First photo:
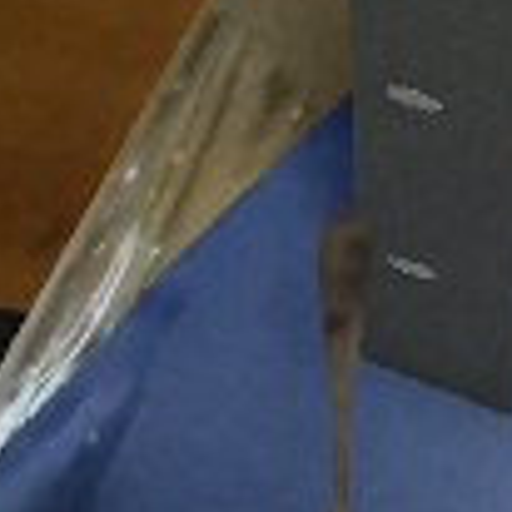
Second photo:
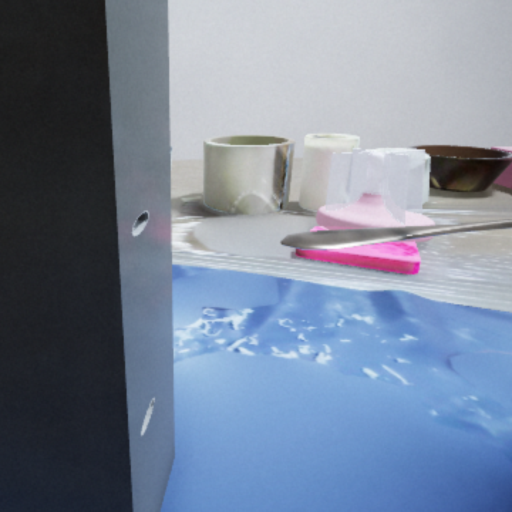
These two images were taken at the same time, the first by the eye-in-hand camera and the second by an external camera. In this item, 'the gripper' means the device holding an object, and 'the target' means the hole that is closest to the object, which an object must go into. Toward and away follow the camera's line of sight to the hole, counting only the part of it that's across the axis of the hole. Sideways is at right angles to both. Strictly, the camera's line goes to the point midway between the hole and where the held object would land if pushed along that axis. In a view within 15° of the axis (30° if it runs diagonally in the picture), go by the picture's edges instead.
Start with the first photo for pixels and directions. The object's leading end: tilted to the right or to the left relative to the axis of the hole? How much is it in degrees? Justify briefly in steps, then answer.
Leading end at (344, 207)
50 mm back along its center line: (342, 448)
If it were straight, that would be at (200, 419)
The difference has a component of 132.7 px to the right
At about 6.36 px/mm, that's 132.7 / 6.36 = 20.9 mm
Its rear end leans asin(20.9 / 50) = 25° that way, so its leading end points to the left
Final answer: Left, 25°
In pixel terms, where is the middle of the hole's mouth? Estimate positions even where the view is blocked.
(414, 98)
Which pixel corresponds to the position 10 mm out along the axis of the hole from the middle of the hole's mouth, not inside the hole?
(393, 130)
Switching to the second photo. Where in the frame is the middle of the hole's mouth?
(141, 223)
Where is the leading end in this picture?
(281, 243)
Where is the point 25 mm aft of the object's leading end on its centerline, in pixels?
(388, 234)
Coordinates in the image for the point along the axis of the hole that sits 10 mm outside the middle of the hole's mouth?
(185, 226)
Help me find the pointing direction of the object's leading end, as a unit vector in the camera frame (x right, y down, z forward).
[-0.98, 0.06, -0.19]
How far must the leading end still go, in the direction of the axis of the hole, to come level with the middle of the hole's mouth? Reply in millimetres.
30.2 mm
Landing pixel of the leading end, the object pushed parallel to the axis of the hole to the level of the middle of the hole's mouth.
(140, 232)
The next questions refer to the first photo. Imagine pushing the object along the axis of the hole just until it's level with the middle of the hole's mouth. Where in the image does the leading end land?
(413, 106)
